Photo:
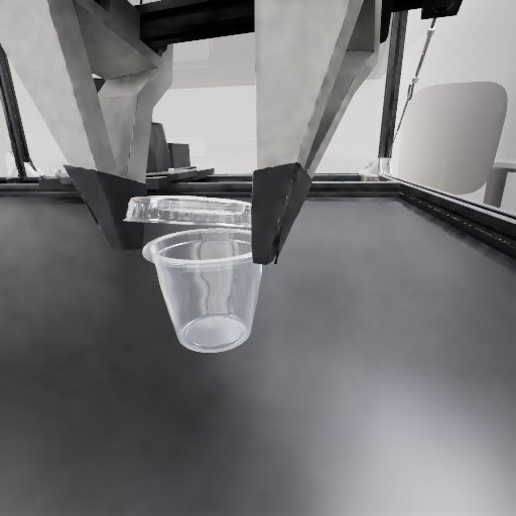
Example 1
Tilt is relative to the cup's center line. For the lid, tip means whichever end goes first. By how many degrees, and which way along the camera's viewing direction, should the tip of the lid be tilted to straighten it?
12° away from the camera

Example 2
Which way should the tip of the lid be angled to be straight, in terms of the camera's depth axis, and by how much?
Away from the camera, 12°

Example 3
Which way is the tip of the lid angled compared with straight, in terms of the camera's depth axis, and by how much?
Toward the camera, 12°

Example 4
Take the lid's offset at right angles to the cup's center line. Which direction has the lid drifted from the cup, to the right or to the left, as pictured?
It has drifted to the left.

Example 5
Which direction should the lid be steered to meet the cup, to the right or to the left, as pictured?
It should be steered to the right.

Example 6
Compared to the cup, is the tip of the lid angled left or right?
Left.

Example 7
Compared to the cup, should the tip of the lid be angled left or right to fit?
Right.

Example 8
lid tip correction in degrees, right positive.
6
